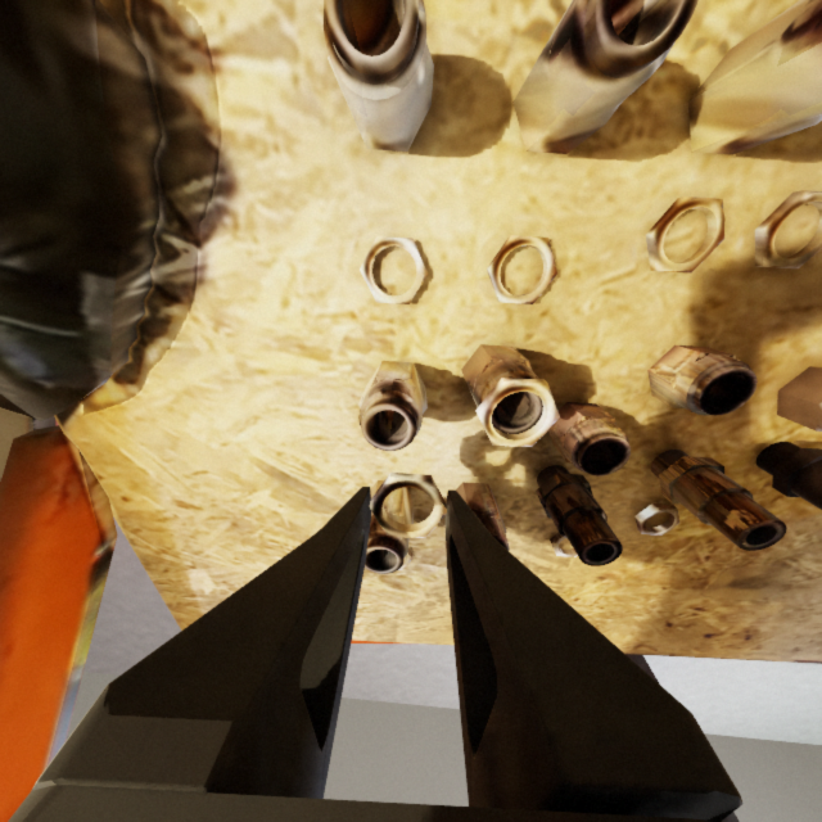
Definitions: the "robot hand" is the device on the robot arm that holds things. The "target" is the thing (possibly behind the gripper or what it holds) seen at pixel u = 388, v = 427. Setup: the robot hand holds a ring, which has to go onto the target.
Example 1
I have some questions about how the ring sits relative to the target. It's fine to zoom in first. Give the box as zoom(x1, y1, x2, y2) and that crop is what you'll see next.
zoom(310, 380, 520, 590)
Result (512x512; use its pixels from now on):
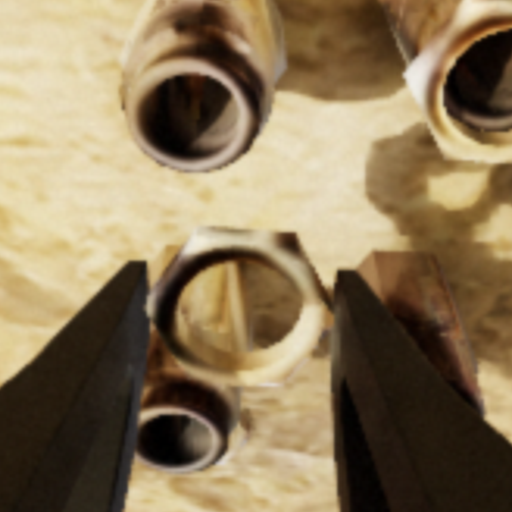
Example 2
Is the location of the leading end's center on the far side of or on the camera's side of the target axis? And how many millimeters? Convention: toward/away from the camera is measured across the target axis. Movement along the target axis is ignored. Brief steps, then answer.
Leading end at (240, 301), target at (193, 115)
Gap along the axis ≈ 12.9 mm
Pushed straight on, it lands at (243, 246)
Its miss has a component of 125.0 px away from the camera
Scale that way ≈ 5.15 px/mm
Offset = 125.0 / 5.15 = 24.3 mm
=> Far side, 24.3 mm
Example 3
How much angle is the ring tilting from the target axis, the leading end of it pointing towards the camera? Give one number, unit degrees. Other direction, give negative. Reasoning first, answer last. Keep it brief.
If it were straight, the ring would be seen about 43° from end-on
It's seen about 36° from end-on
Its tail end leans 43 - 36 = 7° towards the camera, so its leading end points away from the camera
=> -7
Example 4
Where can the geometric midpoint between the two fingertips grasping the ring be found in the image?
(240, 296)
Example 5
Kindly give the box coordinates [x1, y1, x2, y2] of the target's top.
[124, 53, 261, 173]
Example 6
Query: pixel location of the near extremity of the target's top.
(197, 52)
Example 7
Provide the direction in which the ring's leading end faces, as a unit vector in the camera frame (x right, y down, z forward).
[0.02, -0.32, 0.95]
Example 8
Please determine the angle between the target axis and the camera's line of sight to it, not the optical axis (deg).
30°
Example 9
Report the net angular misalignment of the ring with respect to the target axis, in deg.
7°
